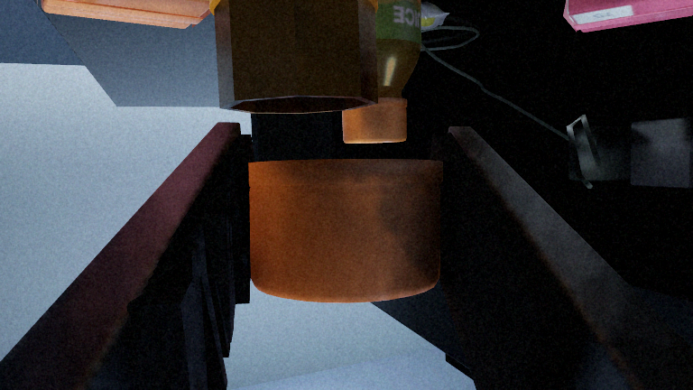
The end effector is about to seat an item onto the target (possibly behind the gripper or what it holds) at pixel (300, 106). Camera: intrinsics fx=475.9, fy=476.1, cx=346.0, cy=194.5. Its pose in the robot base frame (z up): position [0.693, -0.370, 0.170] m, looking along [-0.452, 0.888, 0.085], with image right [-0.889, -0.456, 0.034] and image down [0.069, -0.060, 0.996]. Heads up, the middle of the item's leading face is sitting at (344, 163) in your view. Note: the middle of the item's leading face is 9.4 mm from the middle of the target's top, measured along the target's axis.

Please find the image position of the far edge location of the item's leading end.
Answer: (340, 166)

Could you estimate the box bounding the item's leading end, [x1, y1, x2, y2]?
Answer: [245, 158, 441, 166]

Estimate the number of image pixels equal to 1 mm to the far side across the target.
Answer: 0.7

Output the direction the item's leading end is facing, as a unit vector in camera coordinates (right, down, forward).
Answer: [-0.01, -1.00, -0.03]

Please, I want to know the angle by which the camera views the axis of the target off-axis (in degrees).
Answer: 84°

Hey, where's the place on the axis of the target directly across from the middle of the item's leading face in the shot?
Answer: (303, 164)

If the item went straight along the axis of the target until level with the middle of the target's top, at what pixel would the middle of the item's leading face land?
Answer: (342, 103)

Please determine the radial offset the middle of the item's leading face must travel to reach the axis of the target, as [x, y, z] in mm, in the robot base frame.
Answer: [4.9, 5.4, 0.0]

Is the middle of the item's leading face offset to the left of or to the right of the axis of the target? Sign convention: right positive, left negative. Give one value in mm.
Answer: 7

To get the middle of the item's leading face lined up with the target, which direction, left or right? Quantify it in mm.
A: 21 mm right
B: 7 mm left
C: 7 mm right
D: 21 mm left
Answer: B

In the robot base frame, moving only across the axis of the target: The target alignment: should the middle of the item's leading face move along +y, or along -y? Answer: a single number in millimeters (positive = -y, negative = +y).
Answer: -5

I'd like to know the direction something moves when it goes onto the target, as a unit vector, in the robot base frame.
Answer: [0.00, 0.00, -1.00]

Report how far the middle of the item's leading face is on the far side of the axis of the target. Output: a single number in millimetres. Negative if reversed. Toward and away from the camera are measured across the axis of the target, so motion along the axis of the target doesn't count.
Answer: -3

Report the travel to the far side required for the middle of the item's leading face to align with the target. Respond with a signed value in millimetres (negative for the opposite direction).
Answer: 3

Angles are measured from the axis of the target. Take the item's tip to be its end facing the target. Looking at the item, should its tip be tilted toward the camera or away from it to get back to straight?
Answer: toward

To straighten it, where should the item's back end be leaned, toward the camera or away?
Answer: It should be leaned away from the camera.

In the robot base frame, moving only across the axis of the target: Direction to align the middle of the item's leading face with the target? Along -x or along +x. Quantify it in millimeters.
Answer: +x, 5 mm

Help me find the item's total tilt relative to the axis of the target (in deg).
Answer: 3°
